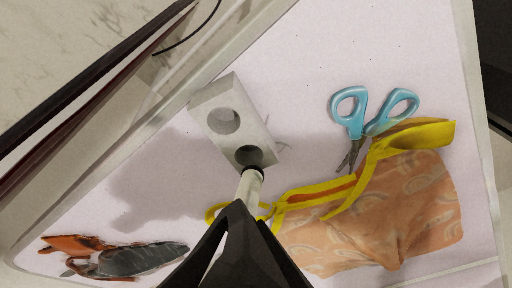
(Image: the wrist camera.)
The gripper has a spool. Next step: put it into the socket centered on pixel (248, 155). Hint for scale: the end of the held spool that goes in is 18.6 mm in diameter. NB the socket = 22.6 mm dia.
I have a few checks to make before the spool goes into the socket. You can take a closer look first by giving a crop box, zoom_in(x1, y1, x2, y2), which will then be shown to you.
zoom_in(170, 140, 290, 260)
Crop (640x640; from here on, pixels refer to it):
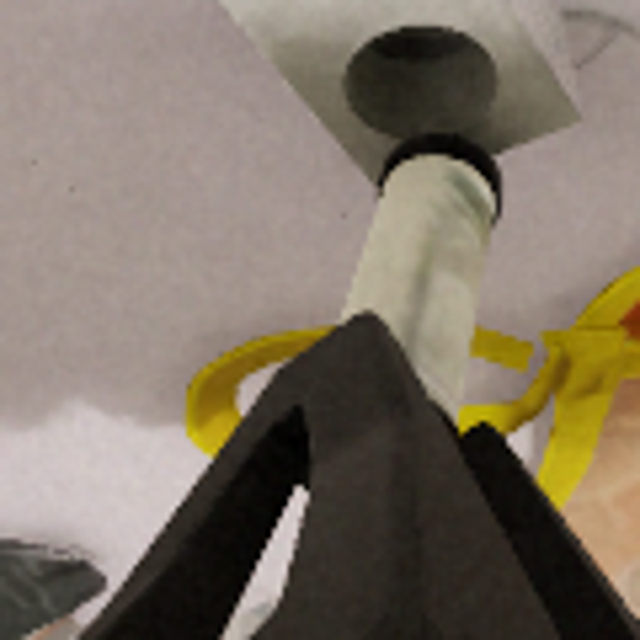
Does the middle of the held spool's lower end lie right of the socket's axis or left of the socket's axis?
Right
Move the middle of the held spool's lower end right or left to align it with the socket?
Left
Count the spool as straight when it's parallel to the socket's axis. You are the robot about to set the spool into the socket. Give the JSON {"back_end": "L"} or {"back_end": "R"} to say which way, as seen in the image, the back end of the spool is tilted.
{"back_end": "L"}
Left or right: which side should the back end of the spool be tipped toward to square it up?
Right
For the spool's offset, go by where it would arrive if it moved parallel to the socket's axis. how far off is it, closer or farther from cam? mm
farther, 15 mm
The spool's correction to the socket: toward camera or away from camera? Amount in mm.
Toward camera, 15 mm.
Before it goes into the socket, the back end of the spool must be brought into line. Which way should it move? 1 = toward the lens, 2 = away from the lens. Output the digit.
2
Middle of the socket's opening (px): (421, 85)
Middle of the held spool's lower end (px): (442, 182)
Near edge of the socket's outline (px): (417, 24)
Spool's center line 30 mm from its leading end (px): (412, 325)
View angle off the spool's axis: 37°
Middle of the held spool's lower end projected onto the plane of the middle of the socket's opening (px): (441, 156)
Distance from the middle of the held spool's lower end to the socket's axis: 15 mm
